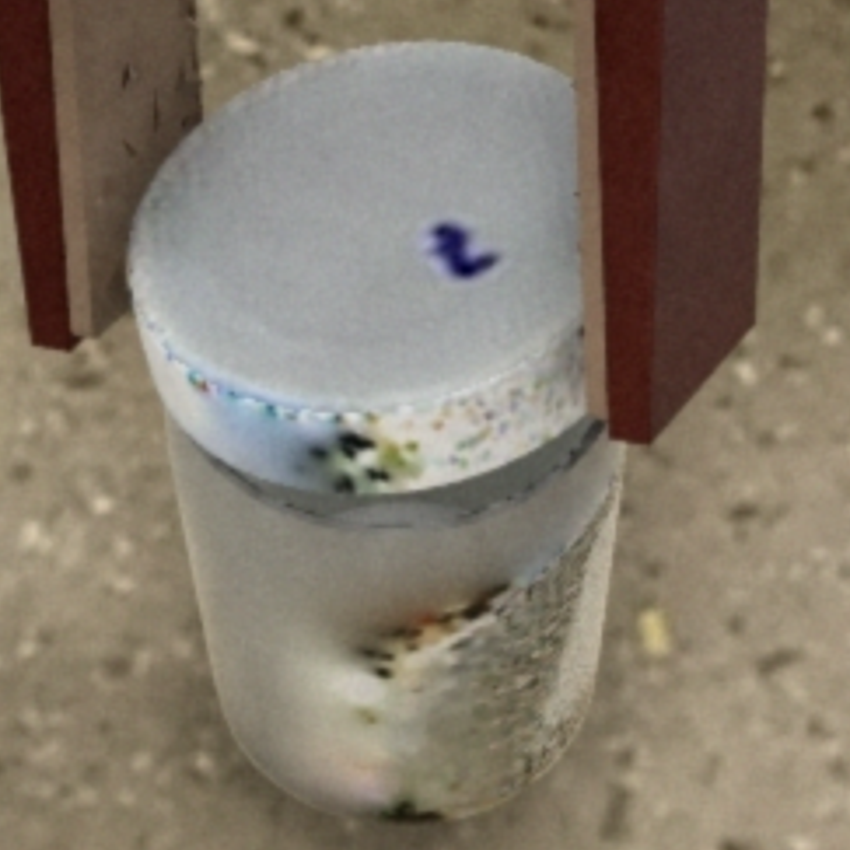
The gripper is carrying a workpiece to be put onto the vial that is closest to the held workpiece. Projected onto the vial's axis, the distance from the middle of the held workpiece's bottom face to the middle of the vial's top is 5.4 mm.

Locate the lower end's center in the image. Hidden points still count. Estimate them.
[404, 304]
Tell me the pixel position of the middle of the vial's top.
[395, 335]
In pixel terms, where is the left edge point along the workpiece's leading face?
[147, 341]
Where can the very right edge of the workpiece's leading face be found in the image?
[661, 266]
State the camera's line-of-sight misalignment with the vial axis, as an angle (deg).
35
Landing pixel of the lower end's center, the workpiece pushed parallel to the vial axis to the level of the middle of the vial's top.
[405, 342]
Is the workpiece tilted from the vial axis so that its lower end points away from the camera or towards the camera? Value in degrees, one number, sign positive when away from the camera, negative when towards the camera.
-10
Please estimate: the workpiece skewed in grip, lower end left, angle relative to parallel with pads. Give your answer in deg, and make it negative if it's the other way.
0
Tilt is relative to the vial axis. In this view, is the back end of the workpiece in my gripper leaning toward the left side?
Yes
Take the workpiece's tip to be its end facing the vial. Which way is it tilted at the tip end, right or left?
right
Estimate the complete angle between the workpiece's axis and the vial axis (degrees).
13
